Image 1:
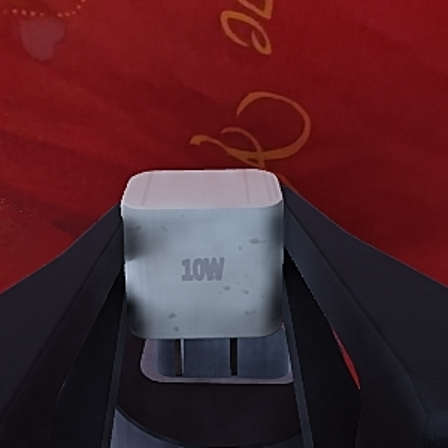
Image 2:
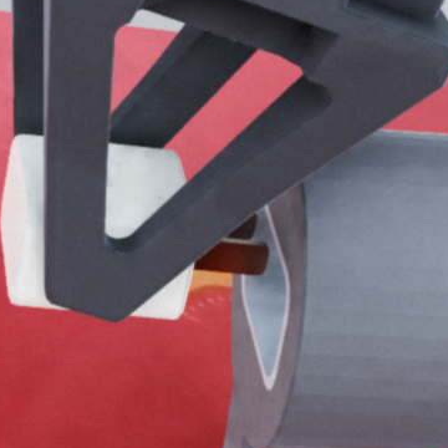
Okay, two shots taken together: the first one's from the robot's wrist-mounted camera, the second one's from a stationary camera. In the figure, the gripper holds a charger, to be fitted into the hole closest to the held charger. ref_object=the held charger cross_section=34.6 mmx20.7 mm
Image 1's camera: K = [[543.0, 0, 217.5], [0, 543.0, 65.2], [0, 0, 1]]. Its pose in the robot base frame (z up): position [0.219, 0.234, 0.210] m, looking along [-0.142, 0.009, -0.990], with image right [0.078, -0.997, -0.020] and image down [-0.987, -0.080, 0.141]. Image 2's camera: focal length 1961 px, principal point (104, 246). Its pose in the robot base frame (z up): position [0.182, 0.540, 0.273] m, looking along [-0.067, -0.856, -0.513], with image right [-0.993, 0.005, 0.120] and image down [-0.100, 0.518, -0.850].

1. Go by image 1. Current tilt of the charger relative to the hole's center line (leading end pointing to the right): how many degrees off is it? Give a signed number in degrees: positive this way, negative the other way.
0.9
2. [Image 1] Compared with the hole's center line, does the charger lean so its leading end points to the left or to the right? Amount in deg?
Right, 0.9°
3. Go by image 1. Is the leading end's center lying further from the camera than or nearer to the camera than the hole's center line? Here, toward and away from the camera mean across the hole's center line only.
Nearer
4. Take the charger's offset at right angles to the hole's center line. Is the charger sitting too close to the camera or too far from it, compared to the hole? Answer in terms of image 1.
Too close
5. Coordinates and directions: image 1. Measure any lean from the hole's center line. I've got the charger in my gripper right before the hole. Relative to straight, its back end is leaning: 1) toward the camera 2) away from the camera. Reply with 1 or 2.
1
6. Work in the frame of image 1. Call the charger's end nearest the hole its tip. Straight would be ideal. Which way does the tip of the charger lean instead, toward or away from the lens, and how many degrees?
Away from the lens, 2.9°
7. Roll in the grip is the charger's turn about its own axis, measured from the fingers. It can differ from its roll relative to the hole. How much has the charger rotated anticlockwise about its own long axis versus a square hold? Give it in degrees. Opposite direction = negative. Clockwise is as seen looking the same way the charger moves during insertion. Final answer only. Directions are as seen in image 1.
-1.5
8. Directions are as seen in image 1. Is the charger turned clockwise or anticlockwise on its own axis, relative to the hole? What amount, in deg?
Anticlockwise, 1.6°
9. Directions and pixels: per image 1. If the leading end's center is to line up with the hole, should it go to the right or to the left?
Right
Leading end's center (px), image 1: (206, 369)
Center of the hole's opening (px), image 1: (222, 348)
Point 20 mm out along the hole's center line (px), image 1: (222, 276)
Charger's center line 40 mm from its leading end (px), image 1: (203, 211)
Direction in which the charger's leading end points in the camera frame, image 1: [0.02, 0.98, 0.19]
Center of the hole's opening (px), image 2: (264, 287)
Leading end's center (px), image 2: (260, 241)
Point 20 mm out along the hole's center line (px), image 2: (159, 281)
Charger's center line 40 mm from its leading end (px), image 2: (45, 220)
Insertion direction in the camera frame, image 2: [0.99, 0.06, 0.13]
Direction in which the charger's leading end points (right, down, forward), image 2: [0.98, 0.10, 0.17]
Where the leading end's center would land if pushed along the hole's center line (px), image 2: (278, 242)
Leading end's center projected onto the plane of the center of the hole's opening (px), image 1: (206, 381)
